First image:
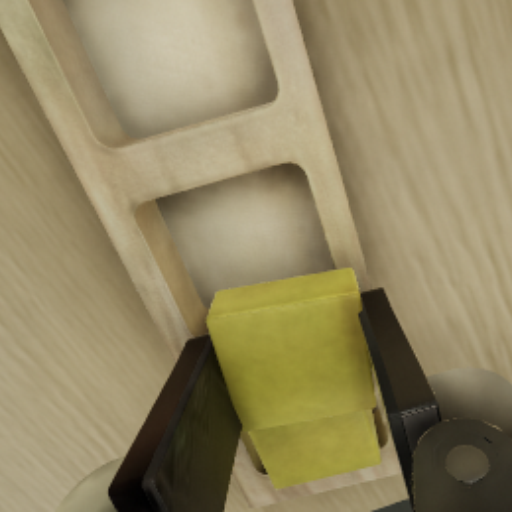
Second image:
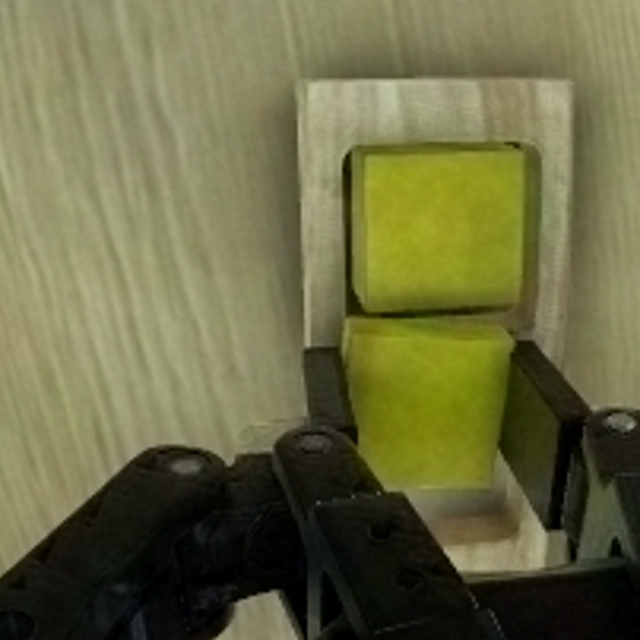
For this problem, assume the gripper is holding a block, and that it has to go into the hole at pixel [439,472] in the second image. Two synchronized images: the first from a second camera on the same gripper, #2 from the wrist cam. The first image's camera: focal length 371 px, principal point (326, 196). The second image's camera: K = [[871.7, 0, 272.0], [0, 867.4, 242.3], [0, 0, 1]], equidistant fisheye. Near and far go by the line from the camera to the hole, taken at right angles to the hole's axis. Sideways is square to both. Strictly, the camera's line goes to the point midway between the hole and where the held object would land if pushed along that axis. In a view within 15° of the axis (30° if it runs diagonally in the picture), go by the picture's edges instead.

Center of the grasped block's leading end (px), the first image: (296, 333)
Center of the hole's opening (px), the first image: (244, 258)
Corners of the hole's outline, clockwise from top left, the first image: (127, 205), (302, 157), (346, 305), (194, 344)
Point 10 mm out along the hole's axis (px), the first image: (236, 281)
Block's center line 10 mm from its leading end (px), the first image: (296, 365)
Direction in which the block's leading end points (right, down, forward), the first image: [-0.07, -0.32, 0.94]
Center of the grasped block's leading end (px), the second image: (415, 394)
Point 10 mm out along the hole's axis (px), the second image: (450, 495)
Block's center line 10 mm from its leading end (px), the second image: (424, 413)
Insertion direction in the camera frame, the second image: [-0.05, -0.21, 0.98]
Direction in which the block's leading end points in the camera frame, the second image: [-0.03, -0.21, 0.98]
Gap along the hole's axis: 4.2 mm
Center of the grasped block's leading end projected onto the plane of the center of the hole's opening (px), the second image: (410, 386)
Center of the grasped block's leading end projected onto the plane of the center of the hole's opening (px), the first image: (297, 322)

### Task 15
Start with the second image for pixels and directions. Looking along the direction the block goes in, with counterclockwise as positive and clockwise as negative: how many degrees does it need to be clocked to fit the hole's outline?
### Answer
6.1°

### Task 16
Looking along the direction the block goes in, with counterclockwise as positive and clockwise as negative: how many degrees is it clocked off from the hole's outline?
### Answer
-6.1°

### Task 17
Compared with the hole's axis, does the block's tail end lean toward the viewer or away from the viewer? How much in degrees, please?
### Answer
Toward, 0.9°

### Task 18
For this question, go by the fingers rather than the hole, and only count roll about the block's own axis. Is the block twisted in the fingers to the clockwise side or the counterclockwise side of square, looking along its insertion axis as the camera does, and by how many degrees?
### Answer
the clockwise side, 5.6 degrees

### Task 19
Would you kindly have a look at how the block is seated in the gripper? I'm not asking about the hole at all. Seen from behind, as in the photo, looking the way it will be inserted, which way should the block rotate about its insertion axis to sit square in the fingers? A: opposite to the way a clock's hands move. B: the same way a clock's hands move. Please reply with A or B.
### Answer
A

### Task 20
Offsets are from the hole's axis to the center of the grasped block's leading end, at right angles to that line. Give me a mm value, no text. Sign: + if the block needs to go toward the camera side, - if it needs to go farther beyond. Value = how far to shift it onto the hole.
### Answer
-21.5
